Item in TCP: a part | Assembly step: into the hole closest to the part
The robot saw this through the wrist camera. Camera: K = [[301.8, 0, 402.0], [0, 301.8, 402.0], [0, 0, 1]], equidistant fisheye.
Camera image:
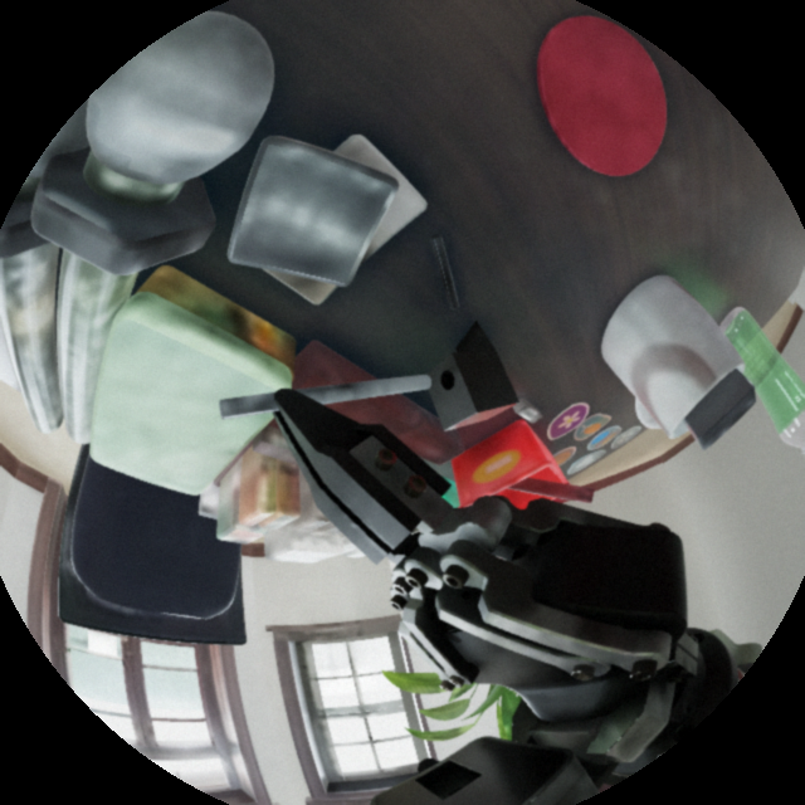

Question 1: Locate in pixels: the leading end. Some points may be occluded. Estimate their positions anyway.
[427, 381]
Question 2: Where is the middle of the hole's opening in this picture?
[447, 380]
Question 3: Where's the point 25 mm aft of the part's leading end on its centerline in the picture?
[378, 387]
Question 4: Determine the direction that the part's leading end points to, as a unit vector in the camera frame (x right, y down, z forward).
[0.81, -0.13, 0.58]
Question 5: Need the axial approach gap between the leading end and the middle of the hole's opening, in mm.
8.4
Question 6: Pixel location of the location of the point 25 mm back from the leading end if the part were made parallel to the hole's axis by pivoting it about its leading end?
[378, 387]
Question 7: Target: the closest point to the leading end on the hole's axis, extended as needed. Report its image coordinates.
[433, 382]
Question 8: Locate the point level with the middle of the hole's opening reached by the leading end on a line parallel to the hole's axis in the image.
[441, 380]
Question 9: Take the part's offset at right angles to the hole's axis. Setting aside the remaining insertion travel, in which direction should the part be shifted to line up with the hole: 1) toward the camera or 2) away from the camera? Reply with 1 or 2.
1
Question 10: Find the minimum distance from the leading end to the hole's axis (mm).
3.9
